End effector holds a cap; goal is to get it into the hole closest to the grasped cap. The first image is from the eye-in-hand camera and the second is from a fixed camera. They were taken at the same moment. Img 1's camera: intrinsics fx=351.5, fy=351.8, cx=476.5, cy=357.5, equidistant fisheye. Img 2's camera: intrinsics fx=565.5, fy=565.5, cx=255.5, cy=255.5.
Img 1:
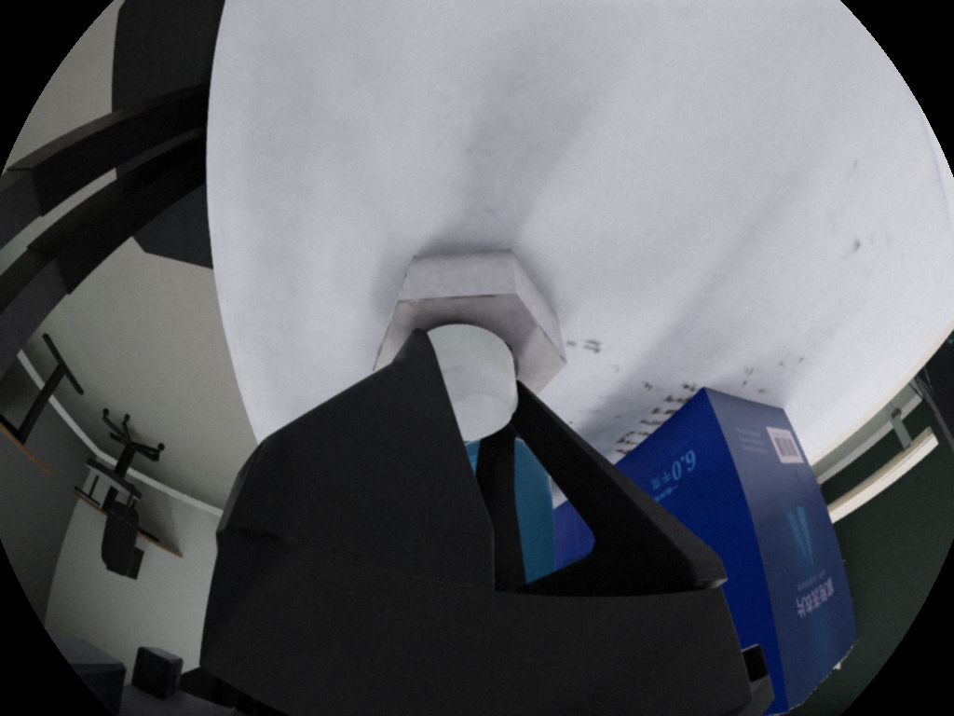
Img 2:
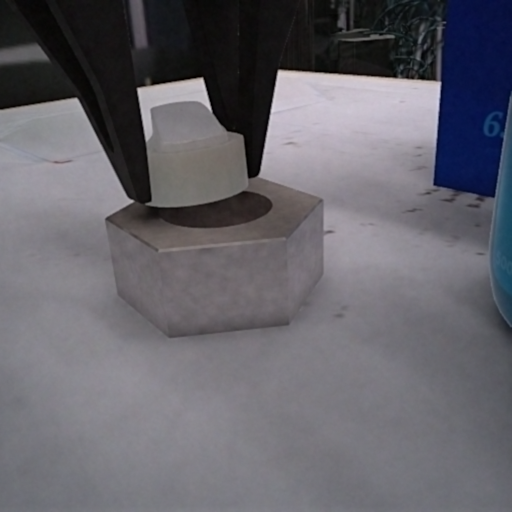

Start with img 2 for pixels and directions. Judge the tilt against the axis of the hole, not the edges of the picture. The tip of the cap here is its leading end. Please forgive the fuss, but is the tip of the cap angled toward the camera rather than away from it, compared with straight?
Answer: Yes

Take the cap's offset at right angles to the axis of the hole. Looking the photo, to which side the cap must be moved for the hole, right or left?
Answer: Right

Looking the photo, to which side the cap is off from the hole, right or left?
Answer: Left

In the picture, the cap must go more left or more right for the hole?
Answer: More right

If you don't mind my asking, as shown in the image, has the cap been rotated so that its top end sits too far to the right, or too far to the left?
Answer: Its top end sits 3.7° too far to the left.

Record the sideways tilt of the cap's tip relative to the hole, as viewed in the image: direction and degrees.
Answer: Right, 3.7°

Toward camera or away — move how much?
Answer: 2 mm toward the camera.

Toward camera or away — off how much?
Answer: 2 mm away from the camera.
